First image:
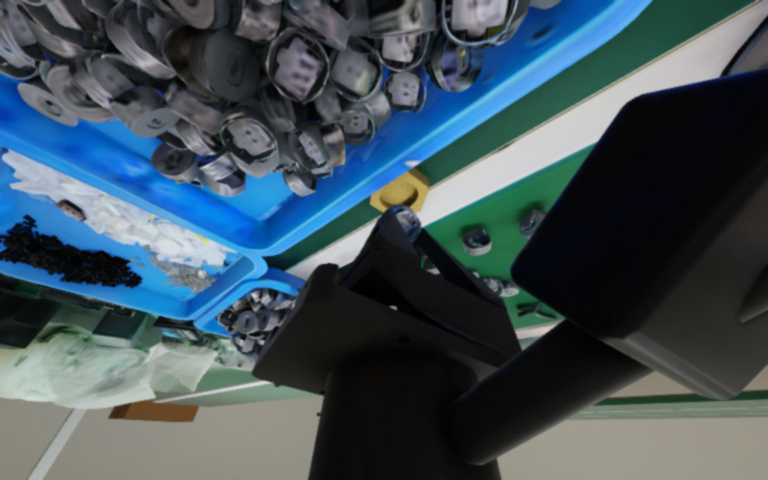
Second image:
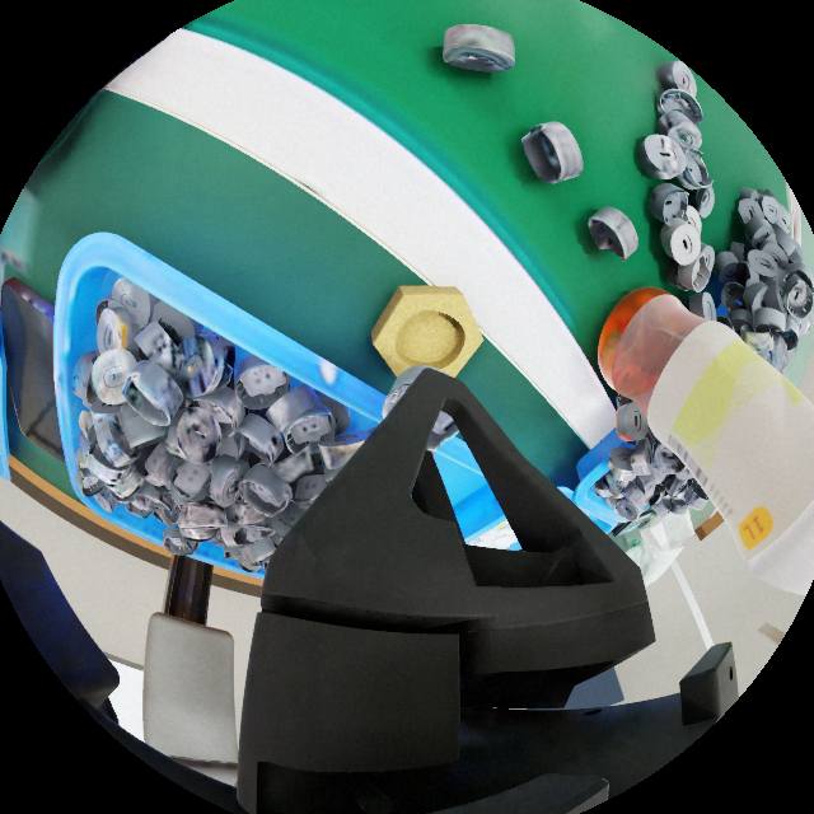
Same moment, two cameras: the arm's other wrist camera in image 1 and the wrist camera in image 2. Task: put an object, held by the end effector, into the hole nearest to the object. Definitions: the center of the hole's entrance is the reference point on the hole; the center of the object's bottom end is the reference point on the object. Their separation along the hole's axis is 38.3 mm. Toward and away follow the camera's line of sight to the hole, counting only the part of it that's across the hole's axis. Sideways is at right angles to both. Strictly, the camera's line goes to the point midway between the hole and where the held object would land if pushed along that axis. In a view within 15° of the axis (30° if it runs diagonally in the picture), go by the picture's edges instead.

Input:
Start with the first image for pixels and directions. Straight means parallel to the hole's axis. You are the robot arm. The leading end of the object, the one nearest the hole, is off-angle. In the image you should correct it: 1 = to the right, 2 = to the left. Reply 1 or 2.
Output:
1

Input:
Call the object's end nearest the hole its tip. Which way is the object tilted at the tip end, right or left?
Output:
Left

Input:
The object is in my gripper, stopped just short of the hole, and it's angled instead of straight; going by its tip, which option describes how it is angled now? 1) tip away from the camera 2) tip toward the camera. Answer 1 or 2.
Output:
1

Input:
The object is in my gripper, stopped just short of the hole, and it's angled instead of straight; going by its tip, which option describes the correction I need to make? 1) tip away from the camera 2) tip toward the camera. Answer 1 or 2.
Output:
2

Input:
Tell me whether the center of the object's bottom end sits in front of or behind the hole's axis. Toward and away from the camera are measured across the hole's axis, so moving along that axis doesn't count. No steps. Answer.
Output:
in front

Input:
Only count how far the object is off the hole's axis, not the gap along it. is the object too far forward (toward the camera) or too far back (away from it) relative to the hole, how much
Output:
too far forward, 9 mm
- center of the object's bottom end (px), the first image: (398, 223)
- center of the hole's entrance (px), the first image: (398, 196)
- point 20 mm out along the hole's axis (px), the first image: (398, 213)
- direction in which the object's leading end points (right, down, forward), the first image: [-0.14, -0.49, 0.86]
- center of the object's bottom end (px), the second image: (429, 399)
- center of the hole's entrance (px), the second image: (430, 342)
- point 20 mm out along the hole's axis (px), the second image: (441, 364)
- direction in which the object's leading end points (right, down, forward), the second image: [0.24, -0.54, 0.81]
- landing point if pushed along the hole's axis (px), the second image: (411, 348)
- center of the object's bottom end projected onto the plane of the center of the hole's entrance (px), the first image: (397, 188)

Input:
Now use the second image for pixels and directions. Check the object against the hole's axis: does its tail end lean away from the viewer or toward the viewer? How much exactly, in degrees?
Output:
14.4 degrees toward

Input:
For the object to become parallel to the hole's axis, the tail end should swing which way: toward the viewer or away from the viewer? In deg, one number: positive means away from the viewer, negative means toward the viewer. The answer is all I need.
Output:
14.4
